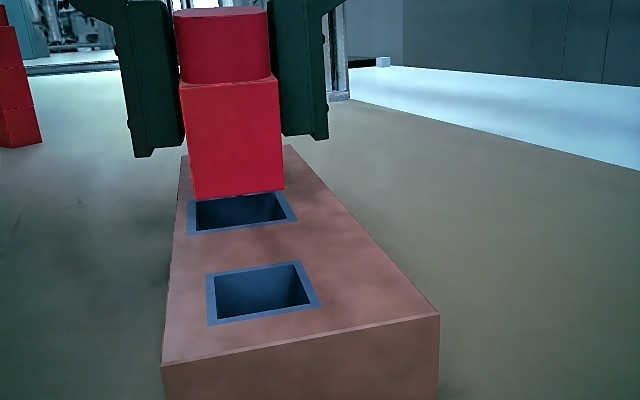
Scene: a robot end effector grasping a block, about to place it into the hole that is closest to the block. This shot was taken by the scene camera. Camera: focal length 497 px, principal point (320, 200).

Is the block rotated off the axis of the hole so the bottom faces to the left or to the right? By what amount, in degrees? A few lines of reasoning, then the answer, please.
Bottom at (236, 177)
50 mm back along its center line: (222, 38)
If it were straight, that would be at (221, 36)
The difference has a component of 0.8 px to the right
At about 3.02 px/mm, that's 0.8 / 3.02 = 0.3 mm
Its top leans asin(0.3 / 50) = 0° that way
Answer: 0°
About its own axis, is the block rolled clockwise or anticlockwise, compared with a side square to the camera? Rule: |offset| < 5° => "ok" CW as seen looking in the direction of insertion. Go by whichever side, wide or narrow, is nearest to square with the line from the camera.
ok
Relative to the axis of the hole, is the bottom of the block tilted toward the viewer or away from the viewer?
away
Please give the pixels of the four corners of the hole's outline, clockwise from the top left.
(195, 201), (273, 192), (287, 218), (195, 231)
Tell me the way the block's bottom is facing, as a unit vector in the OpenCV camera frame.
[0.02, 0.89, 0.45]
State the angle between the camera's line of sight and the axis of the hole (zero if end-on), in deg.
71
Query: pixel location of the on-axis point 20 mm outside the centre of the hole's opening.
(232, 159)
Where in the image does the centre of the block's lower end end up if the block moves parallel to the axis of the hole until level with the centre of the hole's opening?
(240, 209)
